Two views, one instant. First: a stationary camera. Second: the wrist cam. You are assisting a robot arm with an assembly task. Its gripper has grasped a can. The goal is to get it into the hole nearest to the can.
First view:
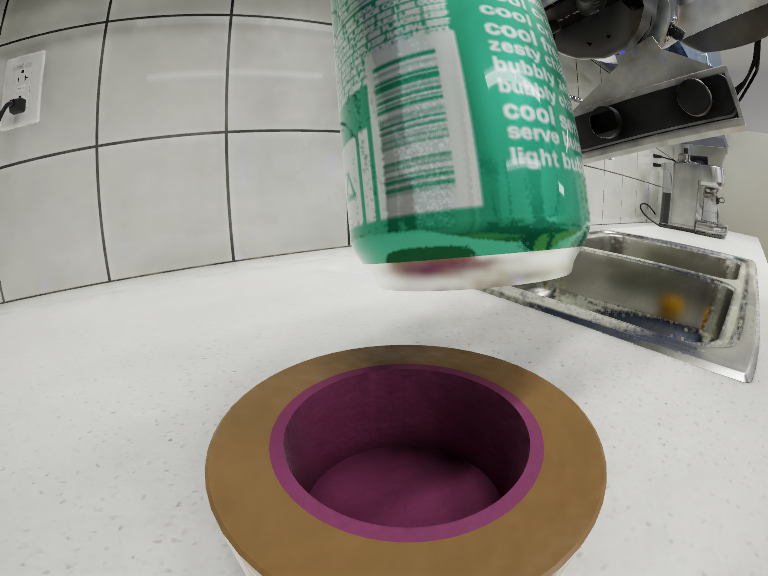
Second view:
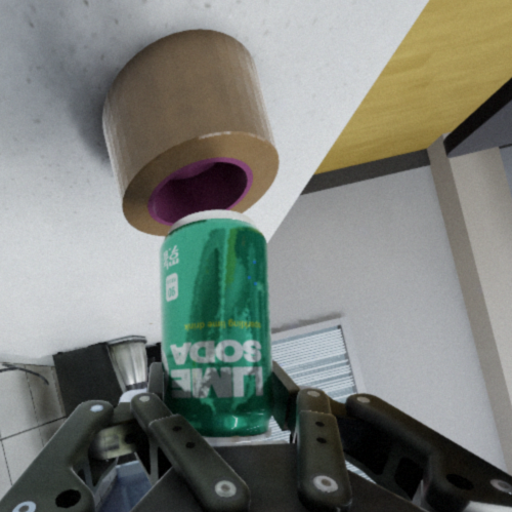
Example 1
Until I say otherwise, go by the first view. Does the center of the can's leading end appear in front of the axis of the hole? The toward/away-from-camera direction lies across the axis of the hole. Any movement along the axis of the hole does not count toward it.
No
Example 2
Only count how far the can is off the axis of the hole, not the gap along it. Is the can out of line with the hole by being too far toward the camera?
No
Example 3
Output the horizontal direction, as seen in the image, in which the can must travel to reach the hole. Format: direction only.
left
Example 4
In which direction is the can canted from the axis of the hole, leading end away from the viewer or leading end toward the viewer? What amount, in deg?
10° toward
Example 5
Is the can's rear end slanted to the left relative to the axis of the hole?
Yes
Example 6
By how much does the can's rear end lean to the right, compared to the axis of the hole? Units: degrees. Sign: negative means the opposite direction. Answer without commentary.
-7
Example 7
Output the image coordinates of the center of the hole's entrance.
(407, 428)
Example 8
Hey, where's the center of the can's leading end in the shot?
(474, 277)
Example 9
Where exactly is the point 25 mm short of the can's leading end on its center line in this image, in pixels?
(464, 175)
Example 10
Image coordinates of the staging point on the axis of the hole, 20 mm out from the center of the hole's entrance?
(408, 354)
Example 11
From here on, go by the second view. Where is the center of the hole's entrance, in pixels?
(199, 197)
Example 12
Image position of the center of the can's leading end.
(211, 234)
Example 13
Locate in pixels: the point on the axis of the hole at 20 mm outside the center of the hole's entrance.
(207, 229)
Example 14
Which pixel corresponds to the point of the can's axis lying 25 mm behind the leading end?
(213, 280)
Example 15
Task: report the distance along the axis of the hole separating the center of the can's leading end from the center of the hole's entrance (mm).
32.8
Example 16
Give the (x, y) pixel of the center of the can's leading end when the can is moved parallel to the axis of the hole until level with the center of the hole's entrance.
(197, 175)
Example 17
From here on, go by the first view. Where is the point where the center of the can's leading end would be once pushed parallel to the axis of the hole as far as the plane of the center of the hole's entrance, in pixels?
(465, 393)
